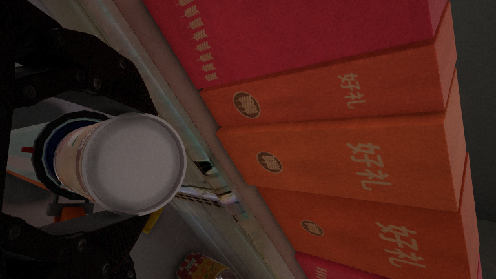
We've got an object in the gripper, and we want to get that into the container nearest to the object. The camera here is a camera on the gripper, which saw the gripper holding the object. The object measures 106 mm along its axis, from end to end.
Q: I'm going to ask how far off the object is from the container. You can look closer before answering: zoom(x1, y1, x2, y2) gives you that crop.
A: zoom(0, 40, 230, 270)
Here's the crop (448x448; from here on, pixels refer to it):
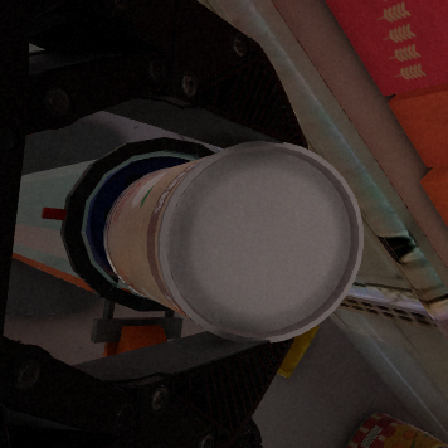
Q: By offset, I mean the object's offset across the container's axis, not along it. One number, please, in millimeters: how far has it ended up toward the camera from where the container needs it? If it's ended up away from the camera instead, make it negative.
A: -4.4 mm
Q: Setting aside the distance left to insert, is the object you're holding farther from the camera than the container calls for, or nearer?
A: Farther
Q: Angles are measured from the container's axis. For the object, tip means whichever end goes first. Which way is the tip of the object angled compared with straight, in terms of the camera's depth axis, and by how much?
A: Away from the camera, 6°
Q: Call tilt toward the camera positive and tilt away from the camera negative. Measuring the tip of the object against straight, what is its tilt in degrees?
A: -6°
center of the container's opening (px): [170, 224]
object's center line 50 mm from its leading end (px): [218, 236]
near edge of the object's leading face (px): [104, 227]
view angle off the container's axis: 18°
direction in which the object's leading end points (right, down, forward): [-0.66, 0.04, 0.75]
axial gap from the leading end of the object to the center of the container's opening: 6.6 mm
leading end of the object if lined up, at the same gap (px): [176, 224]
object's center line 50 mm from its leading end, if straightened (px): [232, 239]
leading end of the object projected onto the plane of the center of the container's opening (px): [180, 234]
